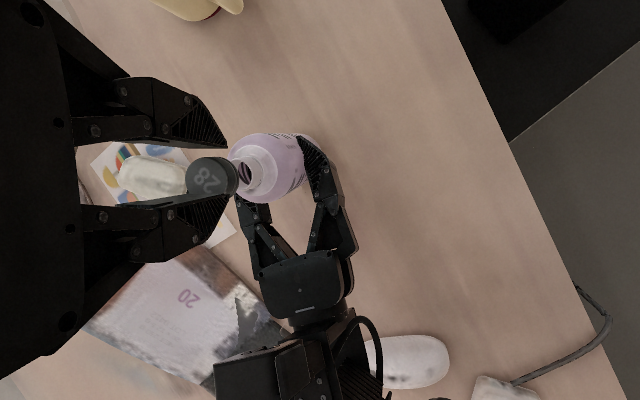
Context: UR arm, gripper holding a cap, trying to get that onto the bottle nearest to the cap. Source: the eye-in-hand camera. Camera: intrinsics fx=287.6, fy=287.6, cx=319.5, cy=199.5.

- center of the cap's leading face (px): [218, 179]
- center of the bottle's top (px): [238, 175]
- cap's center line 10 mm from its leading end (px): [211, 179]
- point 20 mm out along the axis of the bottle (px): [224, 179]
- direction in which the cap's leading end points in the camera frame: [0.12, -0.12, 0.99]
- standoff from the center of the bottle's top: 20.5 mm
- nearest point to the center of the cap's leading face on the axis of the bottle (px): [224, 179]
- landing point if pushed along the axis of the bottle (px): [233, 175]
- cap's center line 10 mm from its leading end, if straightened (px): [210, 181]
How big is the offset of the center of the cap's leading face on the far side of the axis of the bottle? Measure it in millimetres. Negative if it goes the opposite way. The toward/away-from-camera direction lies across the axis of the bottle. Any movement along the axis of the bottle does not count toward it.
4.3
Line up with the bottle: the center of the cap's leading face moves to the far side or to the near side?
near side
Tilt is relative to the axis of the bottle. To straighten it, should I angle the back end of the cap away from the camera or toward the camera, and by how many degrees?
Away from the camera, 7 degrees
